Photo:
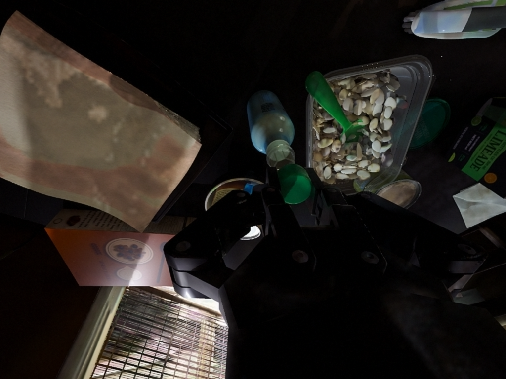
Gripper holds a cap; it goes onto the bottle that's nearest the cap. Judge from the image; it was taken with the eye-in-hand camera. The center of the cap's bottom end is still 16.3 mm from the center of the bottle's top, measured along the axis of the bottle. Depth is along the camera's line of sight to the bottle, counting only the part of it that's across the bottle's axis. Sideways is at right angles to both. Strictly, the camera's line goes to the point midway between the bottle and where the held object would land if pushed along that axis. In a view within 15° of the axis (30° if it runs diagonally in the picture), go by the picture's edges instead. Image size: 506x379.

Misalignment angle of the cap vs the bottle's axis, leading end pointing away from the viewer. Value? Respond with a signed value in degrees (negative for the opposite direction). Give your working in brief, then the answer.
Leading end at [290, 178]
10 mm back along its center line: [293, 184]
If it were straight, that would be at [293, 186]
The difference has a component of 2.1 px toward the viewer
At about 1.02 px/mm, that's 2.1 / 1.02 = 2.1 mm
Its rear end leans asin(2.1 / 10) = 12° that way, so its leading end points away from the viewer
=> 12

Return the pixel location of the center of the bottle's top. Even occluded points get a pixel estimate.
[284, 168]

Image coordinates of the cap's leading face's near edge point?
[285, 164]

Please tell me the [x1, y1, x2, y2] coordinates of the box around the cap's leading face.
[274, 163, 306, 192]

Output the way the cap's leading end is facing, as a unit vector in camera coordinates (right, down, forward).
[0.00, -0.47, 0.88]

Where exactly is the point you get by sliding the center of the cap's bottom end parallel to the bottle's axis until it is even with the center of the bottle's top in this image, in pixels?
[286, 167]
